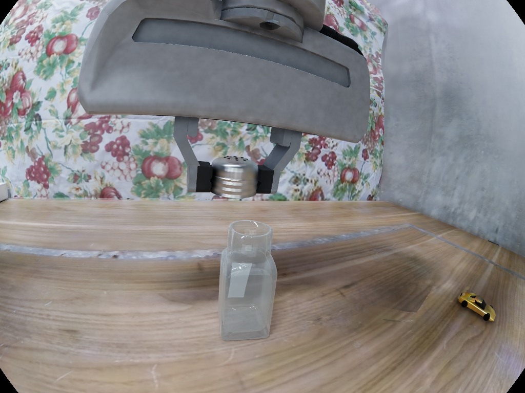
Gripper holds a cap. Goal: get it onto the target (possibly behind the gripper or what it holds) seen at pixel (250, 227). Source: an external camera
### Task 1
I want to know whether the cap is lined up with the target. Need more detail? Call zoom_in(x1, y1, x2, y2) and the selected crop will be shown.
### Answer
zoom_in(180, 150, 300, 270)
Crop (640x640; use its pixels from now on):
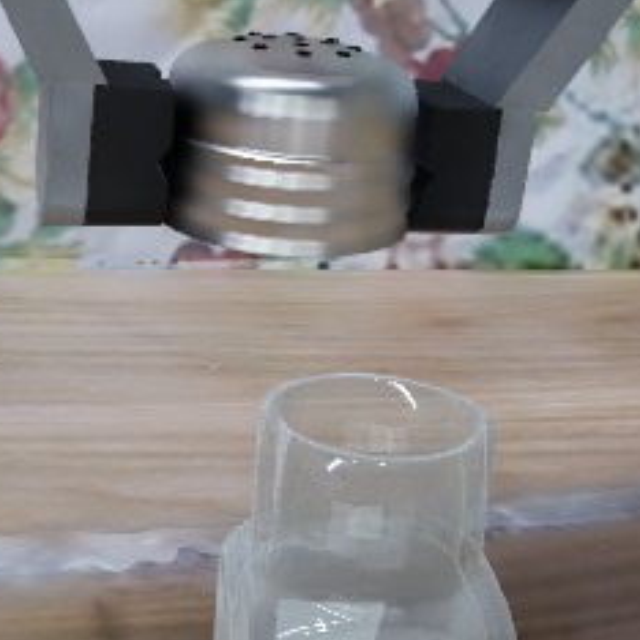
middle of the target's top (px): (378, 415)
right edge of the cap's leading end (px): (407, 227)
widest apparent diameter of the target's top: 239 px
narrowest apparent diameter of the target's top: 89 px
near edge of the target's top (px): (380, 464)
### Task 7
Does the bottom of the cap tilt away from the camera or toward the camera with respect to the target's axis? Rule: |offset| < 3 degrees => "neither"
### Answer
away
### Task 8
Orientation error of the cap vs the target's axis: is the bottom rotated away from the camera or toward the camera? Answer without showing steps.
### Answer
away
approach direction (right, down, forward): [-0.11, 0.97, 0.23]
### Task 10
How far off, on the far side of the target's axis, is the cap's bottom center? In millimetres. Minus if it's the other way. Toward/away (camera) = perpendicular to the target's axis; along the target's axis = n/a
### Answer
8
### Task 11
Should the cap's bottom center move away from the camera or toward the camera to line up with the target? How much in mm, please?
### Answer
8 mm toward
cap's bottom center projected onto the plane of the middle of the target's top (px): (267, 383)
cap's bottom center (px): (280, 213)
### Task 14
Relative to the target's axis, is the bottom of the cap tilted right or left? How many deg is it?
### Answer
1 degree left
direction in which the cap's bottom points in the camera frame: [-0.13, 0.94, 0.31]
